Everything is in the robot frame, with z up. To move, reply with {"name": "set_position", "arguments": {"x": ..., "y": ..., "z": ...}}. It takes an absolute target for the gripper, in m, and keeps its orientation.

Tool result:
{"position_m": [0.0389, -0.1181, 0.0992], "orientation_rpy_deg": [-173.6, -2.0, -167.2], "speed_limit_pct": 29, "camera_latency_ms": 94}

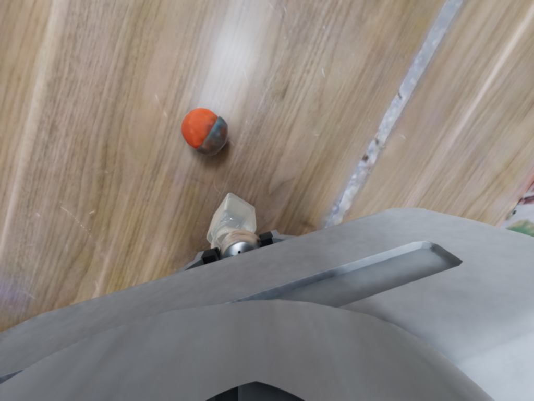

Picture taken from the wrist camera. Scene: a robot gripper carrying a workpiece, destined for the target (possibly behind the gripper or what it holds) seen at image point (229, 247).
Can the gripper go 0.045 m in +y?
{"name": "set_position", "arguments": {"x": 0.0389, "y": -0.0731, "z": 0.0992}}
